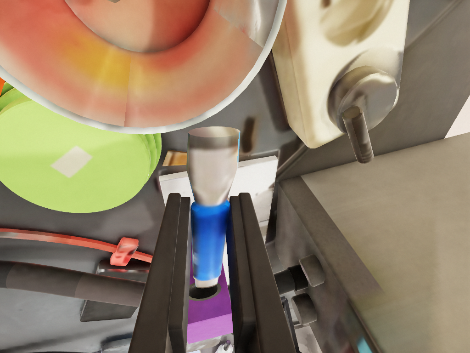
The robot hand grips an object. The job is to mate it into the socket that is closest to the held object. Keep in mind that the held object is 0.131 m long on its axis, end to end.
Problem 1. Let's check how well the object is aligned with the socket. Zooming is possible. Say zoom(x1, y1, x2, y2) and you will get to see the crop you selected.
zoom(150, 210, 270, 330)
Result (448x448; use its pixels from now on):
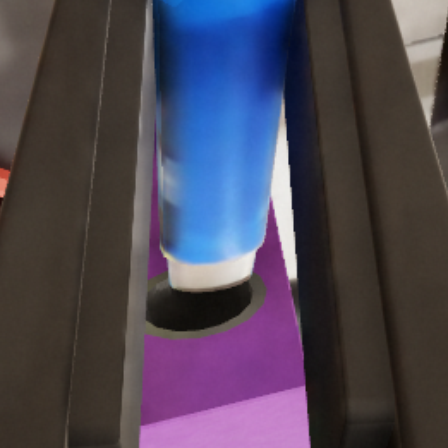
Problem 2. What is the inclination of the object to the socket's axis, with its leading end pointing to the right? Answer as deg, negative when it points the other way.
-4
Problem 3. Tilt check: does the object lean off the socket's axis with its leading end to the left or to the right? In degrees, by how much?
left, 4°
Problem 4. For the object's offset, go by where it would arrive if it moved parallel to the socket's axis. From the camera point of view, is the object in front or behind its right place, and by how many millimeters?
Behind, 1.7 mm
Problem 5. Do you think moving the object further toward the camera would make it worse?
No
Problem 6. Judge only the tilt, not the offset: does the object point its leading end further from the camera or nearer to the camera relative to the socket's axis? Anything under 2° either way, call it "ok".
further
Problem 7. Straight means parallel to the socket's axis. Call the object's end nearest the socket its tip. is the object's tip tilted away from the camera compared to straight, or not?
yes
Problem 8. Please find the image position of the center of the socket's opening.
(196, 299)
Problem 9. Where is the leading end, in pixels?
(210, 278)
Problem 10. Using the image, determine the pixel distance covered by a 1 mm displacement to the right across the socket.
6.1
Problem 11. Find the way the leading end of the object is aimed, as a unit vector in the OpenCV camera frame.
[-0.10, 0.60, 0.79]
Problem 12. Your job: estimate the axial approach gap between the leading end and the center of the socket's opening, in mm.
2.3 mm
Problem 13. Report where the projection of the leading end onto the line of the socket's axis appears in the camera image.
(195, 293)
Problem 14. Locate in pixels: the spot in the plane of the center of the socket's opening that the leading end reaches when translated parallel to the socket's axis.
(212, 284)
